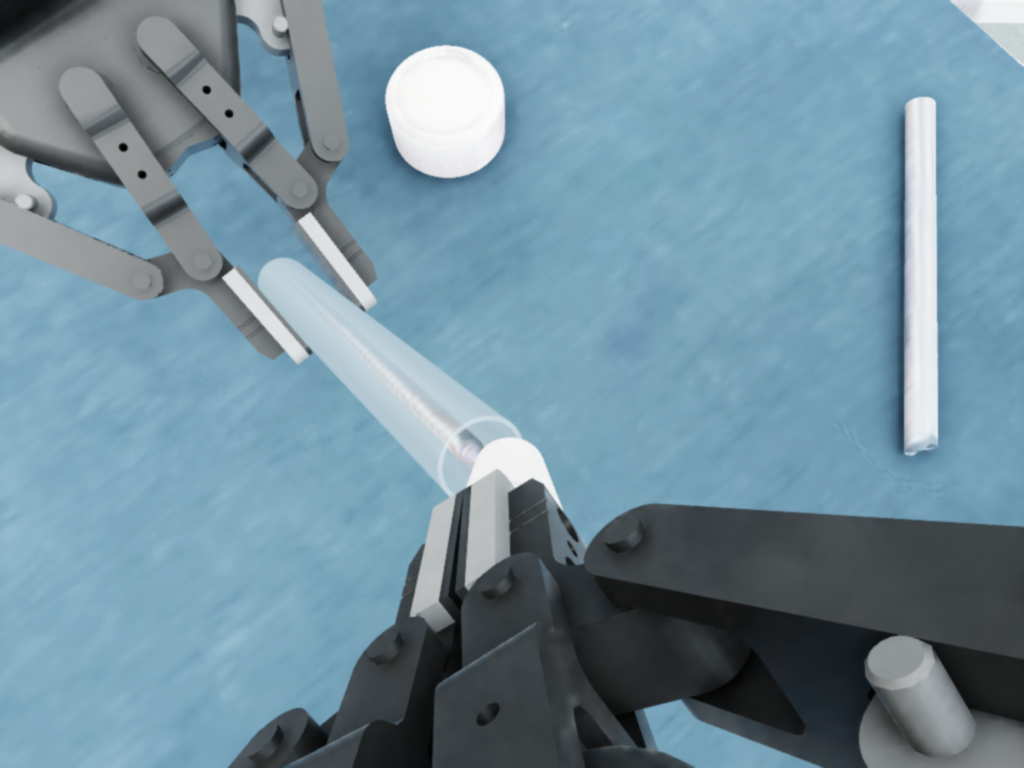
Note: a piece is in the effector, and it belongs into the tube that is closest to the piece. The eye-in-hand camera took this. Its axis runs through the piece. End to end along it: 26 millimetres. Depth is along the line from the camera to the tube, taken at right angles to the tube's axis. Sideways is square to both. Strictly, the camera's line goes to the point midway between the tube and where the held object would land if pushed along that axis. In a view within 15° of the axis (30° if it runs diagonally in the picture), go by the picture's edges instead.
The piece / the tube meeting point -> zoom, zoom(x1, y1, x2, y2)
zoom(400, 360, 600, 560)
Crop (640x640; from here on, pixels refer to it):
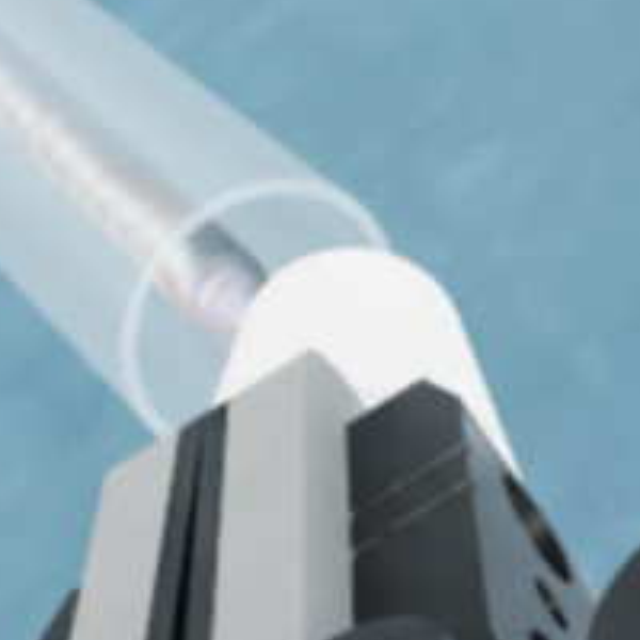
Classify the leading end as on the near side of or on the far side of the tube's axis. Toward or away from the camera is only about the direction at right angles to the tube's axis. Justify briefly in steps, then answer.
Leading end at x=351, y=347, tube at x=265, y=324
Gap along the axis ≈ 5.8 mm
Pushed straight in, it lands at x=312, y=314
Its miss has a component of 29.6 px to the far side
Scale that way ≈ 11.83 px/mm
Offset = 29.6 / 11.83 = 2.5 mm
=> far side
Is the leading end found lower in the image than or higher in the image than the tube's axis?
higher
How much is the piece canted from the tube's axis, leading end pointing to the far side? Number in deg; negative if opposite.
19
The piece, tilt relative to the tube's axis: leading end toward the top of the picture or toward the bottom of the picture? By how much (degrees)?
up, 20°
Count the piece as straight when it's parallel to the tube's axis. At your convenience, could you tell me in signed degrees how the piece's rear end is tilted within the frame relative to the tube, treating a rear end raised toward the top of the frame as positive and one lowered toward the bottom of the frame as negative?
-20°
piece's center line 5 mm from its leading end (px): x=351, y=380
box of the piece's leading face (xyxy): [237, 243, 464, 448]
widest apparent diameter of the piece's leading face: 228 px
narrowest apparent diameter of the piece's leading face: 204 px
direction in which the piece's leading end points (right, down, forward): [-0.01, -0.34, 0.94]
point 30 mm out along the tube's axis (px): x=486, y=518
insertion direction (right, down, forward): [-0.46, -0.30, 0.83]
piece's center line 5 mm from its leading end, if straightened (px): x=386, y=376
